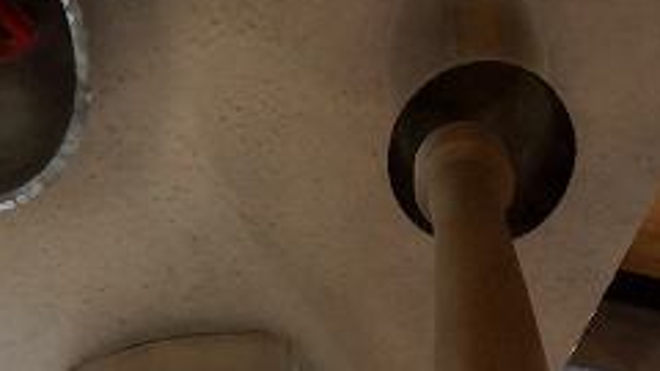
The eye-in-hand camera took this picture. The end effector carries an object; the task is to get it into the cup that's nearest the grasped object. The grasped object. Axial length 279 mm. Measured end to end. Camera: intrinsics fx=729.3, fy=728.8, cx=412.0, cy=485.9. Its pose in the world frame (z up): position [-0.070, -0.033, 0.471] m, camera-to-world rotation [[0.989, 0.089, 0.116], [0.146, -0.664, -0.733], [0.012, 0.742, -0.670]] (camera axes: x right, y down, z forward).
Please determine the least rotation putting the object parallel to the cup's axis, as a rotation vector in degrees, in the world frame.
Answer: [-1, -1, 0]
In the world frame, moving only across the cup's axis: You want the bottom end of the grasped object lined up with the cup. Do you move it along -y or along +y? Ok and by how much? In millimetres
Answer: 0.4 mm +y
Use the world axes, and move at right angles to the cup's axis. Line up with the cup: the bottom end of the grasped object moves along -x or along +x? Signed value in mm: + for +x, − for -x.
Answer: 9.5
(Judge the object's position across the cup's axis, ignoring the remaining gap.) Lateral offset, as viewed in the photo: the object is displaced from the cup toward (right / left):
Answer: Left
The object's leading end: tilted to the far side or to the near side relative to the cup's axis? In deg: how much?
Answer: 1 degree to the near side
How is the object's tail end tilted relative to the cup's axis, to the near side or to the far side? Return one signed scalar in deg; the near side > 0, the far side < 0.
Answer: -1
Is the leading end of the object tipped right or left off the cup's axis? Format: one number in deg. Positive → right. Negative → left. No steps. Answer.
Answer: 0
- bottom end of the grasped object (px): [461, 167]
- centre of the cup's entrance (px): [481, 161]
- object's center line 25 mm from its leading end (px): [465, 196]
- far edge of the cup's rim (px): [493, 244]
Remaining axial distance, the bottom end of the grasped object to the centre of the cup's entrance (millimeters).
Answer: Can't tell exactly from this far: about 0 to 16 mm. A closer look would help.
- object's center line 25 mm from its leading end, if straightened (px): [464, 195]
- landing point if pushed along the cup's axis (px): [460, 159]
